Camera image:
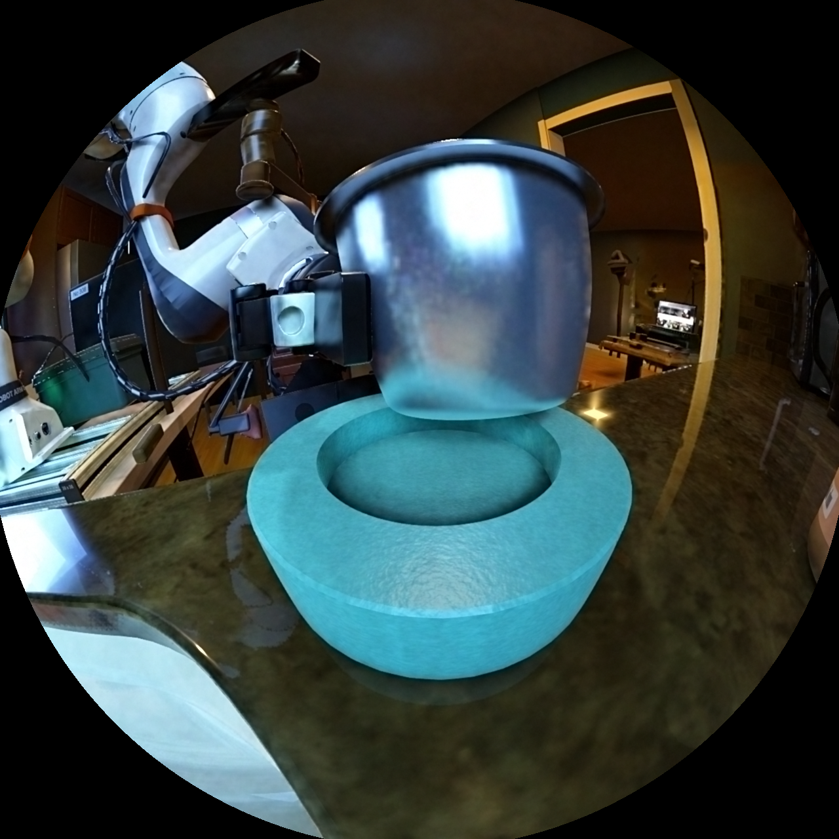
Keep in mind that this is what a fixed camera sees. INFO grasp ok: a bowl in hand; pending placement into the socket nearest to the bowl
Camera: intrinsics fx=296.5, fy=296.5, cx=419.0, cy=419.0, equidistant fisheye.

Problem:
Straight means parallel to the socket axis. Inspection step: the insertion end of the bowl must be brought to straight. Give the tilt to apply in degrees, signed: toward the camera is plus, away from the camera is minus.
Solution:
-9°

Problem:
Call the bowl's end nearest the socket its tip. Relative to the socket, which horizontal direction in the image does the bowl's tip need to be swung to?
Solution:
Left

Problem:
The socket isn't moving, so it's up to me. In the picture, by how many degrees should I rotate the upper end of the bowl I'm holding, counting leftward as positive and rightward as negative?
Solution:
-5°

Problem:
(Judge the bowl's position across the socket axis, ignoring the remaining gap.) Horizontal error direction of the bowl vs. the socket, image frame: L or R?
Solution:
R

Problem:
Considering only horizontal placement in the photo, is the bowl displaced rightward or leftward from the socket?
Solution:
It's displaced rightward.

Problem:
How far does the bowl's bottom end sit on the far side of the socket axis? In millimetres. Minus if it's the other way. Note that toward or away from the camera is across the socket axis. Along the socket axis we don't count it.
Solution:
18

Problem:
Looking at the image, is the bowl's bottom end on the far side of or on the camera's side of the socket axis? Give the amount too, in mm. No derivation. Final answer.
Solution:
Far side, 18 mm
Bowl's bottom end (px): (481, 398)
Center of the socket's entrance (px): (438, 441)
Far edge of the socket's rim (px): (445, 400)
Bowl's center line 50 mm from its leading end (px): (464, 244)
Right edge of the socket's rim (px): (556, 442)
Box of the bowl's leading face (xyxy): [390, 384, 572, 423]
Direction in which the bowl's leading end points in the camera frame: [0.11, 0.96, 0.24]
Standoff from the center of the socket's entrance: 7 mm
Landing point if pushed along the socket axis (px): (480, 417)
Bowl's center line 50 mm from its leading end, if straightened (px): (479, 238)
